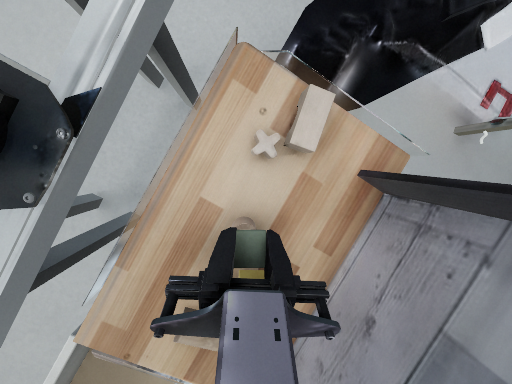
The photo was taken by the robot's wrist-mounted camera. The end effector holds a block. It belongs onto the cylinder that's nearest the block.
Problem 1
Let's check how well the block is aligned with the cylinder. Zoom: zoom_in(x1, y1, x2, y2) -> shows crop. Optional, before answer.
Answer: zoom_in(200, 190, 300, 290)
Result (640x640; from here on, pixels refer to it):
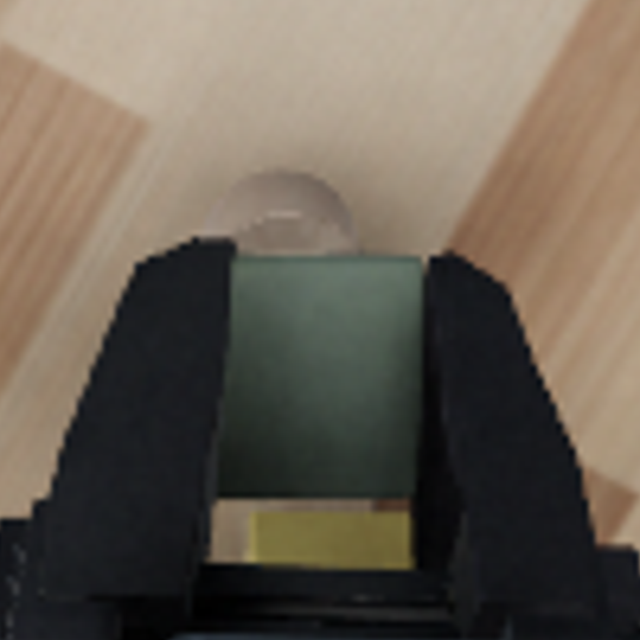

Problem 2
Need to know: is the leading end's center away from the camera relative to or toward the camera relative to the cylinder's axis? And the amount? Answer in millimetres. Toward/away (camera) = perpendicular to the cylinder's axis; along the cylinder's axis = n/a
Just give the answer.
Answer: 3.1 mm toward

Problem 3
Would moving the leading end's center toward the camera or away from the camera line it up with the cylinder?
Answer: Away
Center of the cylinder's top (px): [286, 299]
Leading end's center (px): [301, 356]

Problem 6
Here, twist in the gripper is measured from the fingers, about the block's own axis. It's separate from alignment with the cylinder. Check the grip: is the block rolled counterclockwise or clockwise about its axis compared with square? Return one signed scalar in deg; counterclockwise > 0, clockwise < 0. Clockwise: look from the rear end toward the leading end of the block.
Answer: 2.1

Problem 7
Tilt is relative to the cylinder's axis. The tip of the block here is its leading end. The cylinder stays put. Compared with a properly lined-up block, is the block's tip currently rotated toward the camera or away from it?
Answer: The tip is rotated 16.5° away from the camera.
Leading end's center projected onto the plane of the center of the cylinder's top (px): [289, 279]
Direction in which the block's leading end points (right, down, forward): [-0.09, 0.16, 0.98]
